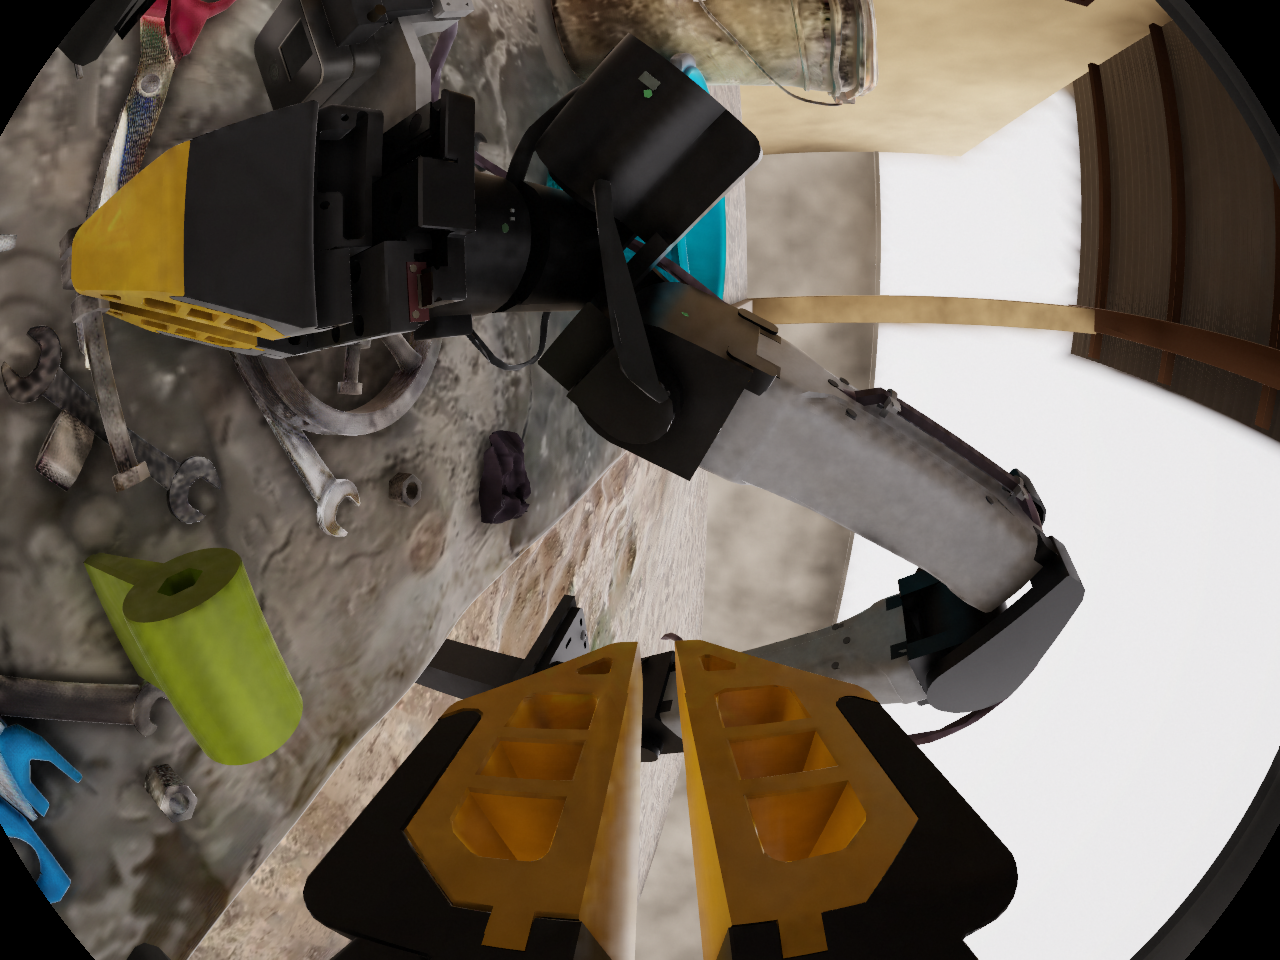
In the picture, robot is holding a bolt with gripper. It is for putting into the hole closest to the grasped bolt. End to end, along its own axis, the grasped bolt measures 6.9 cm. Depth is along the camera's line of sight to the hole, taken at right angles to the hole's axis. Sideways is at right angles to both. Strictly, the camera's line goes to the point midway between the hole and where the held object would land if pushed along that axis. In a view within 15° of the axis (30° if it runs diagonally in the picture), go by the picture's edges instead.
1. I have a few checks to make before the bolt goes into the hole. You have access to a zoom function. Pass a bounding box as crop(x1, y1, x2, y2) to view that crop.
crop(20, 240, 400, 620)
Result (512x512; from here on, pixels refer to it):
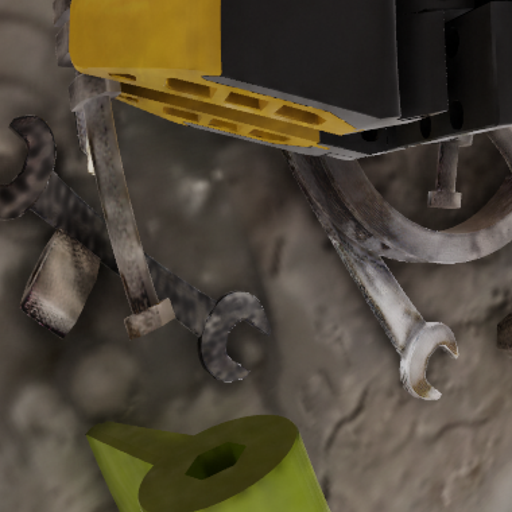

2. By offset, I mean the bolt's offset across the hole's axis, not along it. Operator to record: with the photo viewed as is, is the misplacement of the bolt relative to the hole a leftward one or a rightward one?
Leftward

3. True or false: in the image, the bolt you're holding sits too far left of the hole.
True

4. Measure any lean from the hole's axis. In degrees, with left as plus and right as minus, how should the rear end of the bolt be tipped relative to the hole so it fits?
-4°

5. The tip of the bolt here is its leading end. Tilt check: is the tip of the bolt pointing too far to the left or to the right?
right
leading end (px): (152, 328)
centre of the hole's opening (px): (215, 460)
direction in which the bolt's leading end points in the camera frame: [0.15, 0.92, 0.36]
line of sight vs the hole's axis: 69°
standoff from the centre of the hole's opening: 29.1 mm
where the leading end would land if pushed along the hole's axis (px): (200, 464)
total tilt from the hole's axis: 7°
